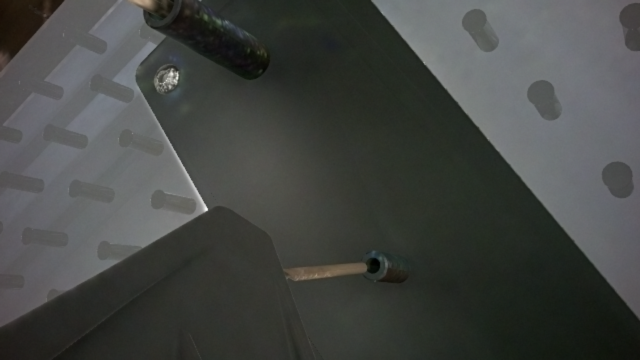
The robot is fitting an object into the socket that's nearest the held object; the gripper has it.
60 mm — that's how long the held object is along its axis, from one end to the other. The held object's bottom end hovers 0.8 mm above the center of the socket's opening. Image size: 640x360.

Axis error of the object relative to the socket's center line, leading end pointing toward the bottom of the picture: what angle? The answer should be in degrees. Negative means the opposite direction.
-5
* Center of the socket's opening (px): [372, 265]
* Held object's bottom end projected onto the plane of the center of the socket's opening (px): [364, 267]
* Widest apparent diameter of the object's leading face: 11 px
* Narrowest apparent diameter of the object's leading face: 10 px
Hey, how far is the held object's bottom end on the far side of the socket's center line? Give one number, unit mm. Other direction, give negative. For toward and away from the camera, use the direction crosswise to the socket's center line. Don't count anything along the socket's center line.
2
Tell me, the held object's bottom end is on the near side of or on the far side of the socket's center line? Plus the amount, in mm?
Far side, 2 mm
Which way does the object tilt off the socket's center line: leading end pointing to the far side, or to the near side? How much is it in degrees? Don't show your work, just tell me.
Far side, 1°
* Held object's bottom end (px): [362, 267]
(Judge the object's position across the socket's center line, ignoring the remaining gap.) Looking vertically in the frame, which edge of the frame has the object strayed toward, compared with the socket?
The bottom edge
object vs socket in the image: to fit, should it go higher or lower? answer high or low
high
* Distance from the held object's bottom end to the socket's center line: 2 mm
